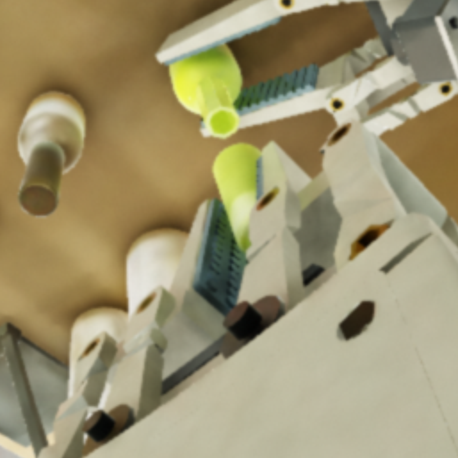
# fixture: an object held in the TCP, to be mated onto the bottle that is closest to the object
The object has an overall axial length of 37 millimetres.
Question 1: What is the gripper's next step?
Tilt the object's rear end 3° toward the viewer, pivoting on its leading end. Then guide it straight on.

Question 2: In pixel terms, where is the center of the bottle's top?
x=222, y=122

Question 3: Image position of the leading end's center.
x=238, y=165

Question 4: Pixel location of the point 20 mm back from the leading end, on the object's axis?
x=253, y=200

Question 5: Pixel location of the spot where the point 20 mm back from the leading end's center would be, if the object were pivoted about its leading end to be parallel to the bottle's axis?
x=251, y=198

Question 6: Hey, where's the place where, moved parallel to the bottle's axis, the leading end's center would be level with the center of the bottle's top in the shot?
x=222, y=121
